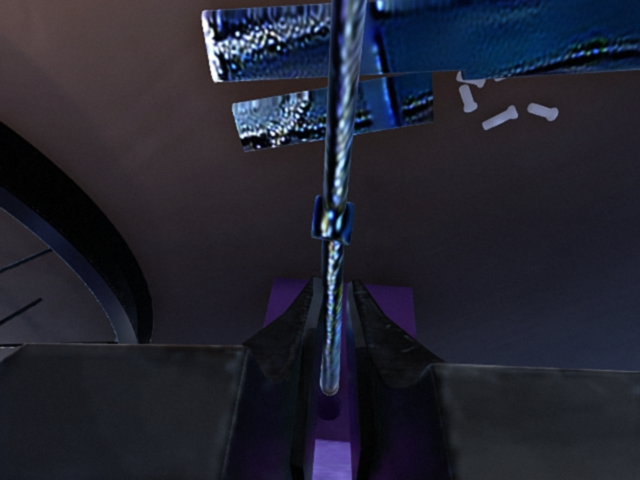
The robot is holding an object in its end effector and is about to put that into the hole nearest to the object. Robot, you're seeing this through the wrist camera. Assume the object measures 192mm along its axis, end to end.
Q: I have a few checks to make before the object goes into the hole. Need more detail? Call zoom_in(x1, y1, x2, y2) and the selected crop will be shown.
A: zoom_in(290, 340, 390, 440)
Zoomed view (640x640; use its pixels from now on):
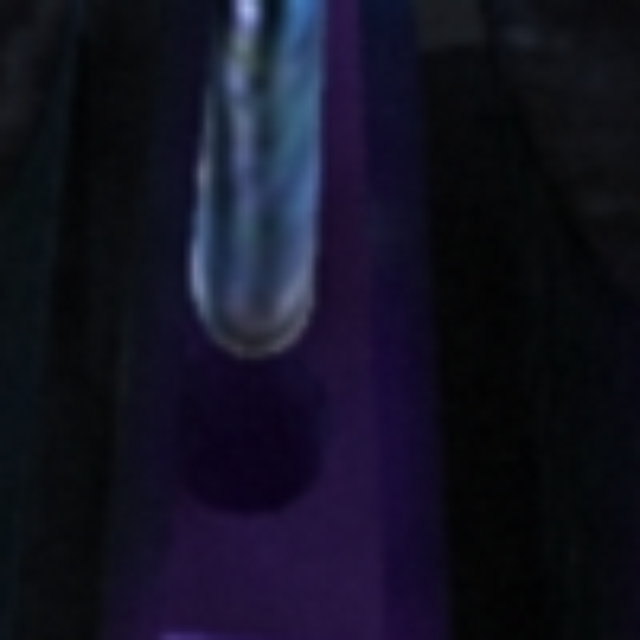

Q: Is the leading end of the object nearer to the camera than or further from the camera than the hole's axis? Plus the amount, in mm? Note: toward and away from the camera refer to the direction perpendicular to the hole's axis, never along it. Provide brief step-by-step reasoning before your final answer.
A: Leading end at (254,291), hole at (248,423)
Gap along the axis ≈ 5.5 mm
Pushed straight in, it lands at (251,332)
Its miss has a component of 91.0 px further from the camera
Scale that way ≈ 14.33 px/mm
Offset = 91.0 / 14.33 = 6.4 mm
So: further, 6.4 mm
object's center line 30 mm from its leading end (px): (272,39)
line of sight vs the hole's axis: 26°
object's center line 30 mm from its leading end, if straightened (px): (268,37)
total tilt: 0°
